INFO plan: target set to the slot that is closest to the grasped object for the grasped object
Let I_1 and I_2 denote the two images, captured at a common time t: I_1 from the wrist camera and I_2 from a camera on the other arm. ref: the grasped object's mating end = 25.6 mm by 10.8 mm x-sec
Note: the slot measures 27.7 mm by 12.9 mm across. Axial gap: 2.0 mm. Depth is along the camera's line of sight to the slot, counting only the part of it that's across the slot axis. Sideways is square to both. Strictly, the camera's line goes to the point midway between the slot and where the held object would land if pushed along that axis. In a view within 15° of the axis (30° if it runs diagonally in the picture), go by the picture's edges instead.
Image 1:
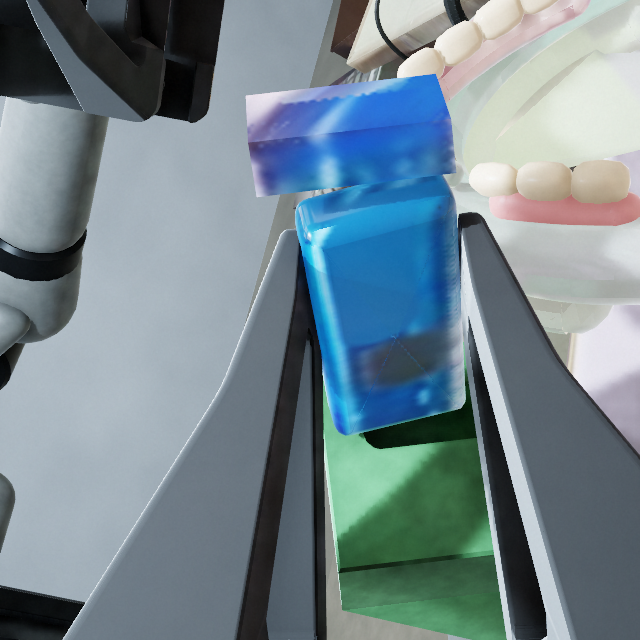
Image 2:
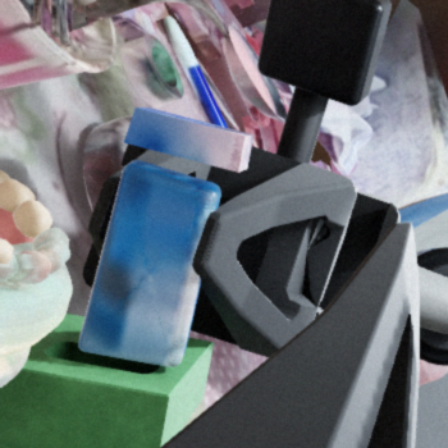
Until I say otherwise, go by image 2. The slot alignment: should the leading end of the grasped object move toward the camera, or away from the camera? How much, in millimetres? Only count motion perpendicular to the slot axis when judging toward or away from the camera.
Away, 3.2 mm
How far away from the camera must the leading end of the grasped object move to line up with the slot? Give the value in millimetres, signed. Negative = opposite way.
3.2
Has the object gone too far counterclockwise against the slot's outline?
Yes
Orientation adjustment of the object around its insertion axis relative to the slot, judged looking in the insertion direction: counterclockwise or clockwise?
clockwise
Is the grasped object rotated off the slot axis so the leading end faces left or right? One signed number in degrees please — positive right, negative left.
-1
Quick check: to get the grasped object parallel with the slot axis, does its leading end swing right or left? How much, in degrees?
Right, 1°
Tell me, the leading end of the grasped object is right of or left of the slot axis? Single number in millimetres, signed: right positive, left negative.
6.2
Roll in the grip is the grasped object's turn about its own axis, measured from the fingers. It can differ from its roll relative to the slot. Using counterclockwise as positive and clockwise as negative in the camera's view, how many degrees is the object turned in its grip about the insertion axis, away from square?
+13°
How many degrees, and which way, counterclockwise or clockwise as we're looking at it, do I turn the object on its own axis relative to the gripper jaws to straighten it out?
13 degrees clockwise
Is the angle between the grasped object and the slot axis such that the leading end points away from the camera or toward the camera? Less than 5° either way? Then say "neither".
neither
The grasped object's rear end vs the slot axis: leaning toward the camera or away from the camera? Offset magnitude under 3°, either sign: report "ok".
ok
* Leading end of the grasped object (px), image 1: (396, 406)
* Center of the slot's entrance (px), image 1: (431, 413)
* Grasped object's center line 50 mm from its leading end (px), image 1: (394, 211)
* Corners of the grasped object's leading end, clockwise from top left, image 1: (328, 401), (450, 373), (465, 412), (339, 441)
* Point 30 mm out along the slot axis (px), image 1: (442, 313)
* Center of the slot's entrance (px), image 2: (105, 357)
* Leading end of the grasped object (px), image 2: (131, 357)
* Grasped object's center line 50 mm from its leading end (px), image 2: (165, 175)
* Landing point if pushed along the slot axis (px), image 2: (130, 364)
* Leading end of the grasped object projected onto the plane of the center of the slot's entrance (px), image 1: (395, 411)
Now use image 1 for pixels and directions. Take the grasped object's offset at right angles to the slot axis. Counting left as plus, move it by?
-6.9 mm
